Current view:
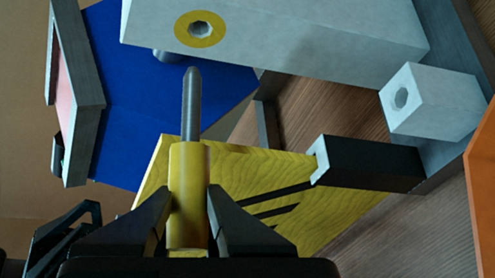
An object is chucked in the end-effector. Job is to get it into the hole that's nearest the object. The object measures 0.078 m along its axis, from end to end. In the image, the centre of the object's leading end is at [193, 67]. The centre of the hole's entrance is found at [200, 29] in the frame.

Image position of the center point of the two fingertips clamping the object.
[189, 198]
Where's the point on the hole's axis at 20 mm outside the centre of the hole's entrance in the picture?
[201, 59]
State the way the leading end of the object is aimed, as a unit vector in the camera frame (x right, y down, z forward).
[0.00, -0.95, 0.31]
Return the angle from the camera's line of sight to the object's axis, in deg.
64 degrees
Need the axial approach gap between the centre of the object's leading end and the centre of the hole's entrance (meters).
0.0349 m
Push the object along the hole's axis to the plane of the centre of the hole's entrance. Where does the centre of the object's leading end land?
[190, 12]
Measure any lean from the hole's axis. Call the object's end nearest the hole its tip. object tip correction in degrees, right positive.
-4
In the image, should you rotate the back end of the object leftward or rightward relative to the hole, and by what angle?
Rightward, 4°
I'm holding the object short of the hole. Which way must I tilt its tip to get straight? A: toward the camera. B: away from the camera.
B
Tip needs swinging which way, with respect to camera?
Away from the camera.
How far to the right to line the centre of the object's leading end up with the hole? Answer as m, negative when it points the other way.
+0.0041
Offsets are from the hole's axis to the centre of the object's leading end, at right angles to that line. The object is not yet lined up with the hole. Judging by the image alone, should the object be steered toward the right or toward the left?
Toward the right
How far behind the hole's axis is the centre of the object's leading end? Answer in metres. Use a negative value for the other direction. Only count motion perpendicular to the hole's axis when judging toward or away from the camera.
-0.0114
